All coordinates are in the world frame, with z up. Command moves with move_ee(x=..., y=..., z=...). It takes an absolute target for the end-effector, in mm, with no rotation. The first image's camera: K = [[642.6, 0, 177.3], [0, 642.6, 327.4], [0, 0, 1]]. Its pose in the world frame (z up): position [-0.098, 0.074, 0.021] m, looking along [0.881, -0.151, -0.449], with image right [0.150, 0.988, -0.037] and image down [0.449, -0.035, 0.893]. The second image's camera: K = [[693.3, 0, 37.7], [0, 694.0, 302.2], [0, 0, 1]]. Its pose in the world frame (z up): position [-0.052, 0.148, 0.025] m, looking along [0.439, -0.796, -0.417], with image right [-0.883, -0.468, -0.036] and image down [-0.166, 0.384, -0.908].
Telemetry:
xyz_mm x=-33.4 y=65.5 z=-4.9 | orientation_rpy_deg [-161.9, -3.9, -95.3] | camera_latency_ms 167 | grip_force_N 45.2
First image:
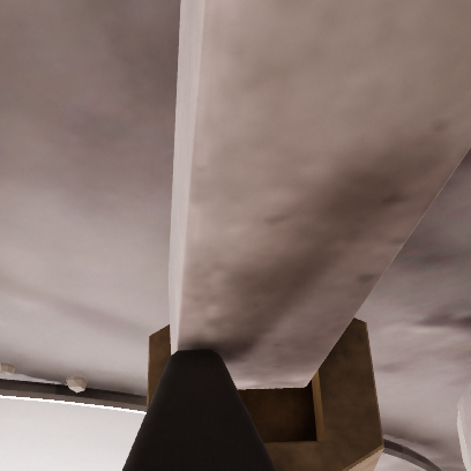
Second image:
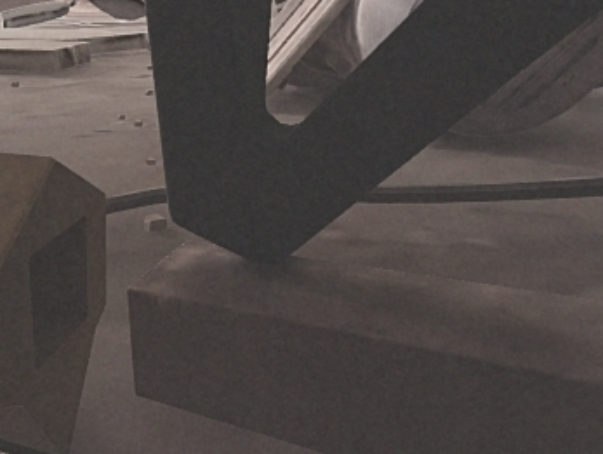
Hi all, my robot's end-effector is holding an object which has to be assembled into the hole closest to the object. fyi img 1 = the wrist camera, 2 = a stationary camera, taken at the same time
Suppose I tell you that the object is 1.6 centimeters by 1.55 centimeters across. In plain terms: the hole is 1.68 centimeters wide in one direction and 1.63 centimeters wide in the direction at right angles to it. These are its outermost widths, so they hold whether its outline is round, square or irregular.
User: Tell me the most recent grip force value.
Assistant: 45.2 N
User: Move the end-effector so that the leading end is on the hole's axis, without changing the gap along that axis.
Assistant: move_ee(x=-33.4, y=67.8, z=-2.7)
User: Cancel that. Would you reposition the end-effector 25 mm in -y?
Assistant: move_ee(x=-33.4, y=40.5, z=-4.9)
